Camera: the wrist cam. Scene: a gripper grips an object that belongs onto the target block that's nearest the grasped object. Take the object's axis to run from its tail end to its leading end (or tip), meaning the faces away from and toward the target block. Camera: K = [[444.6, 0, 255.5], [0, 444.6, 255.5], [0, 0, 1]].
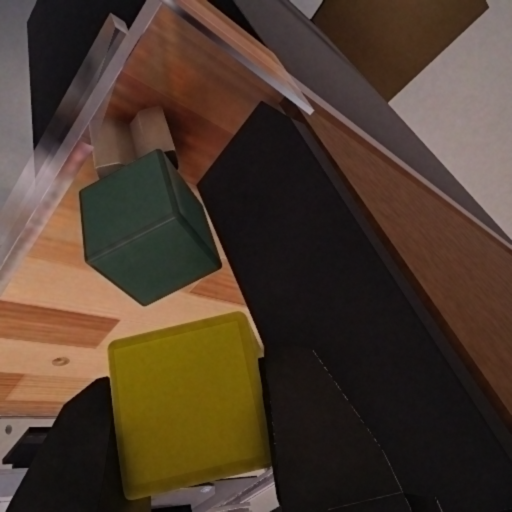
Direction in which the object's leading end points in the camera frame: [-0.22, -0.91, 0.34]
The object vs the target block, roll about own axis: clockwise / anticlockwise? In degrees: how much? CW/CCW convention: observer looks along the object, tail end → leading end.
Clockwise, 12 degrees
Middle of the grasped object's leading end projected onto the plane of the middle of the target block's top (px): (182, 270)
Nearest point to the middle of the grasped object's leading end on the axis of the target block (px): (176, 344)
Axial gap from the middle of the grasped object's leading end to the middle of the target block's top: 26 mm
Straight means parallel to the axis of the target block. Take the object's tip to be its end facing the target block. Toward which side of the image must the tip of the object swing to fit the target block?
Left
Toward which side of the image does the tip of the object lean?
Right
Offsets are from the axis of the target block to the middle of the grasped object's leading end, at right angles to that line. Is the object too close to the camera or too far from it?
Too far
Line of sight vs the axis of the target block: 50 degrees
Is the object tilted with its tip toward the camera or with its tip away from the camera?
It's tilted 18° with its tip toward the camera.
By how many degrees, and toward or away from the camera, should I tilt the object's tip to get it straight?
18 degrees, away from the camera.
